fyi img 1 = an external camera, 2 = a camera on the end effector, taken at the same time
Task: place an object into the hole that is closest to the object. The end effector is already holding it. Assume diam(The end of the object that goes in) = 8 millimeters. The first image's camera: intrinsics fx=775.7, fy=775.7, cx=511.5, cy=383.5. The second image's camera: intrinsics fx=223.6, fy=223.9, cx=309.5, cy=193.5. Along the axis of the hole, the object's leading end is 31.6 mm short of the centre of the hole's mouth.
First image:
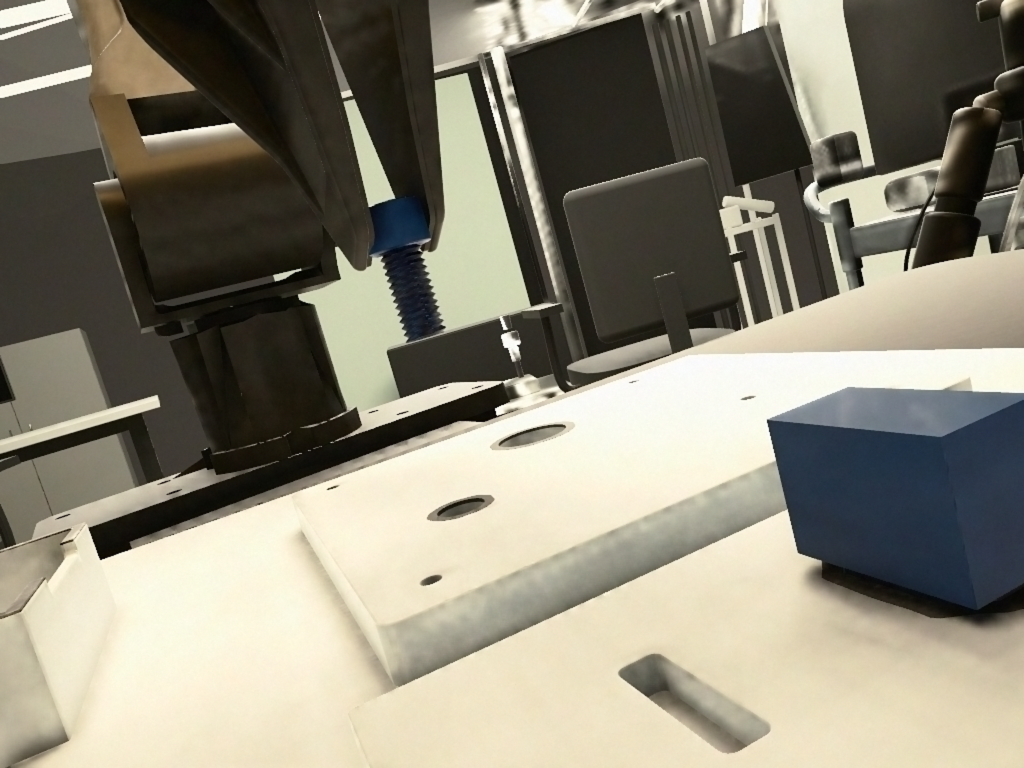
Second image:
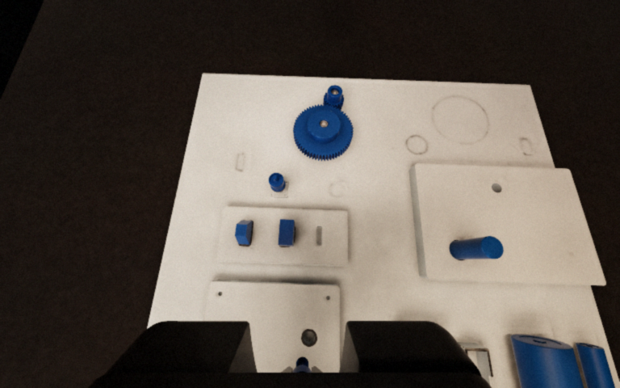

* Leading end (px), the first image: (426, 337)
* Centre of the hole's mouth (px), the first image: (460, 507)
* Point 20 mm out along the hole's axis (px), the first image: (430, 404)
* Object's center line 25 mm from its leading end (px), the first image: (386, 207)
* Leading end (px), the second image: (302, 363)
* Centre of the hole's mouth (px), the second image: (309, 337)
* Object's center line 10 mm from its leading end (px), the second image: (302, 371)
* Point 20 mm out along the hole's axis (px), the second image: (309, 347)
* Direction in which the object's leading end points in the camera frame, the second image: [-0.02, 0.27, 0.96]
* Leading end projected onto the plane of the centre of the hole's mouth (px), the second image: (303, 346)
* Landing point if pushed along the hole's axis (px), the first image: (472, 494)
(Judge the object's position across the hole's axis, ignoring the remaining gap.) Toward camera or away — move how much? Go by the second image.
5.8 mm toward the camera.
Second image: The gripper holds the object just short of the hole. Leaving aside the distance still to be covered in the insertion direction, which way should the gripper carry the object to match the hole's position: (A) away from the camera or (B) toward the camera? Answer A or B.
B
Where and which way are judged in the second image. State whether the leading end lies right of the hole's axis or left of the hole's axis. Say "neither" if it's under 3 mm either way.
Left
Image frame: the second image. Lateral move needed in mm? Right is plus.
4.5 mm
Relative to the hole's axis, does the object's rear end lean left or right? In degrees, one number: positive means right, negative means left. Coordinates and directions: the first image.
-1
